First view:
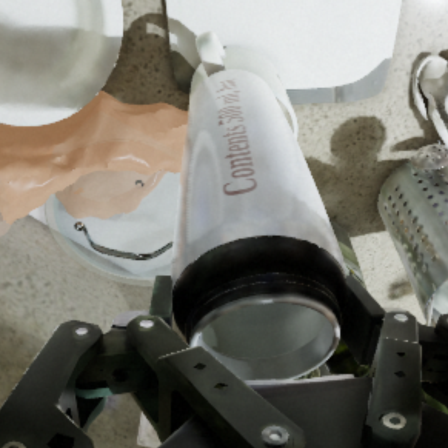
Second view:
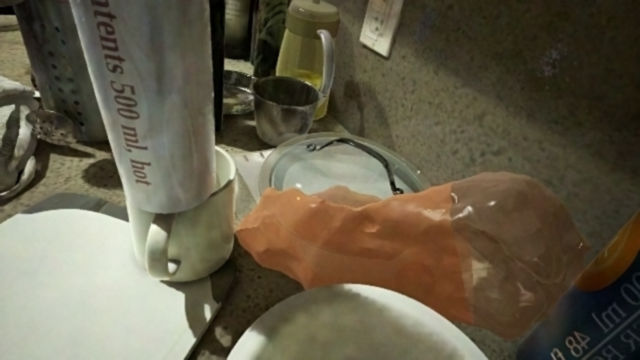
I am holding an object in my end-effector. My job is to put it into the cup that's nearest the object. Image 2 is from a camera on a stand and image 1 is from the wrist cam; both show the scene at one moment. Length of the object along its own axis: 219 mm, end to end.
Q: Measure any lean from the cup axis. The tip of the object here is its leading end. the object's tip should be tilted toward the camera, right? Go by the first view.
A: yes

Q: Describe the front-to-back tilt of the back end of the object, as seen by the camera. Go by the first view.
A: Leaning toward the camera

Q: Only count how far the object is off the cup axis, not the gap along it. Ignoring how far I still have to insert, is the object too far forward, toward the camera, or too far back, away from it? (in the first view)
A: It's too far forward.
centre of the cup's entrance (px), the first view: (242, 134)
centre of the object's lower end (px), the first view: (233, 111)
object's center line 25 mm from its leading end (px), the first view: (235, 123)
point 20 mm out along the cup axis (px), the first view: (244, 147)
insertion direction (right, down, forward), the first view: [0.05, -0.59, 0.80]
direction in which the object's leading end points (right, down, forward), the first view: [0.04, -0.54, 0.84]
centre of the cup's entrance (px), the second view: (181, 167)
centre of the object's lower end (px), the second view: (171, 182)
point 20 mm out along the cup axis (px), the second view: (180, 148)
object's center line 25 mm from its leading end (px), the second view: (168, 158)
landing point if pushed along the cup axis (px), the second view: (172, 185)
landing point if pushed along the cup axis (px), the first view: (233, 109)

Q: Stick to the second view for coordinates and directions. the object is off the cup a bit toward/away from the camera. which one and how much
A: toward, 23.7 mm
